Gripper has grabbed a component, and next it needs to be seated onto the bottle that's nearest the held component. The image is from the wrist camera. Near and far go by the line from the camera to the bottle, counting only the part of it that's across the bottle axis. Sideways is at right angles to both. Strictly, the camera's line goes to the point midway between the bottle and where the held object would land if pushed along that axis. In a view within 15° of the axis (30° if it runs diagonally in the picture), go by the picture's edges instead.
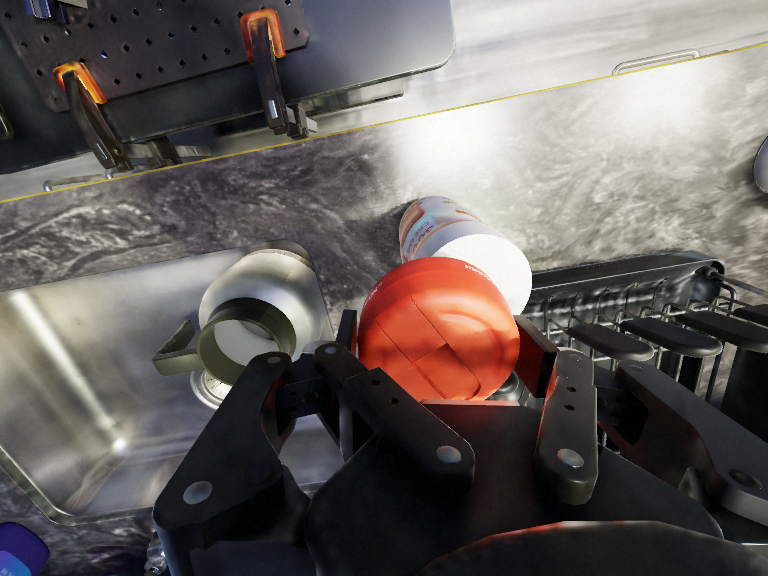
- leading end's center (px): (430, 321)
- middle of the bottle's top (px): (472, 292)
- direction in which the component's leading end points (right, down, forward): [-0.01, -0.49, 0.87]
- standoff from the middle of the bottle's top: 19.3 mm
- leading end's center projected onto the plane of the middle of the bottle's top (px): (425, 305)
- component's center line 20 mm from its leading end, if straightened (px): (436, 342)
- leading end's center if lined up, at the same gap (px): (482, 307)
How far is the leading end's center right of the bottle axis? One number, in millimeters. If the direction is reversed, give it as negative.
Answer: -27.6
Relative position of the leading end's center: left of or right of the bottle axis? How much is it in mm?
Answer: 27.6 mm left
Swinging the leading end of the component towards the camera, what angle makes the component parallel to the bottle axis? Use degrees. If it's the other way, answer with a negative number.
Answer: -6
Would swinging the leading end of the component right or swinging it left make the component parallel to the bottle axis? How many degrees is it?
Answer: 3° left
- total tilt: 7°
